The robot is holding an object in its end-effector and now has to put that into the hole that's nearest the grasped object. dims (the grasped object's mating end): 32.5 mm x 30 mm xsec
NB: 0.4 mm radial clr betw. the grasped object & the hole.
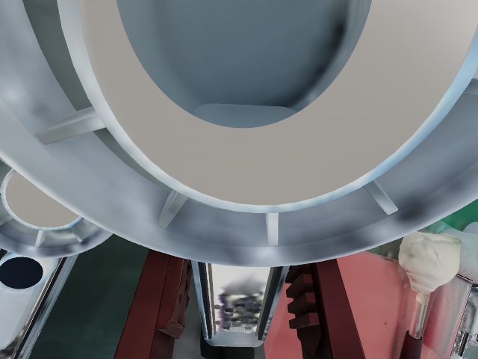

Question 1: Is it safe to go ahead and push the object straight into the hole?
No. Swing the object's rear end 16° down in the image and 23° farther from the camera, pivoting on its leading end. Twist it 6° counterclockwise, as seen from its rear end. Move the object 2.1 mm down in the image and 2.4 mm closer to the camera. Then guide it straight in.
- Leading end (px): (235, 310)
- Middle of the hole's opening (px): (227, 322)
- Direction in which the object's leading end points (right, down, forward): [-0.04, 0.79, 0.61]
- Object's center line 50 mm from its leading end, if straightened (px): (293, 261)
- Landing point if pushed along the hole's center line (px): (228, 316)
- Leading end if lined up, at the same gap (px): (234, 316)
